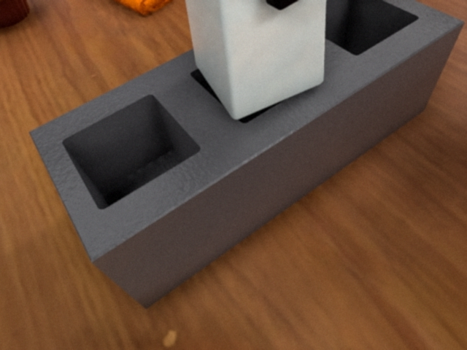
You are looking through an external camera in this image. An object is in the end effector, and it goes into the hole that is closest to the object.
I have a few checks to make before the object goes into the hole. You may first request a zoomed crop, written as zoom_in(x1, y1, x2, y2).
zoom_in(70, 0, 350, 280)
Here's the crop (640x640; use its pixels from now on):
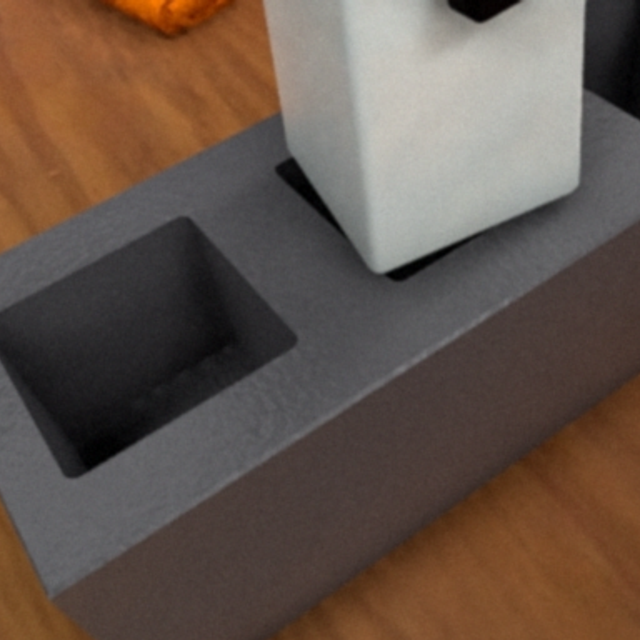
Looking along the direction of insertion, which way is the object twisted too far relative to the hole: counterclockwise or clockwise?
clockwise
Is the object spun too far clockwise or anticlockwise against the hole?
clockwise
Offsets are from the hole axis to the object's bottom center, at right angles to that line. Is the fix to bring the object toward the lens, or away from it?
Away from the lens, 1 mm.
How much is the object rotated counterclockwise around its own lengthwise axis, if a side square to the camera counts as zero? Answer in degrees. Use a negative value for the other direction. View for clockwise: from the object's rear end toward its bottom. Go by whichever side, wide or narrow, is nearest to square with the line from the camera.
25
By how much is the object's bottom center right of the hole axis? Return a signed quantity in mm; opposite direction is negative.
1
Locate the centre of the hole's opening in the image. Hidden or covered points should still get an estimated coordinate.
(419, 171)
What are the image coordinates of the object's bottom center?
(426, 168)
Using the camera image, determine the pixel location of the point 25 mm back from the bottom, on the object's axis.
(415, 20)
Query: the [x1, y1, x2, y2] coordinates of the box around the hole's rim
[270, 79, 579, 285]
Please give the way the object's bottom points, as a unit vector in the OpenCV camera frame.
[0.11, 0.56, 0.82]
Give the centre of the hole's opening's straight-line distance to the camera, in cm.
13.5 cm
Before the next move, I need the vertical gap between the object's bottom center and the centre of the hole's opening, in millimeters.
1 mm
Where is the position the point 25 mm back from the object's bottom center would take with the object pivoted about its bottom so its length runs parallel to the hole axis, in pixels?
(416, 18)
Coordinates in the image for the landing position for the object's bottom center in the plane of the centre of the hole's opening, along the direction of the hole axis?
(426, 176)
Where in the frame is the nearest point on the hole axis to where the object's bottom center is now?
(419, 164)
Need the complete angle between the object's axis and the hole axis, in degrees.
1°
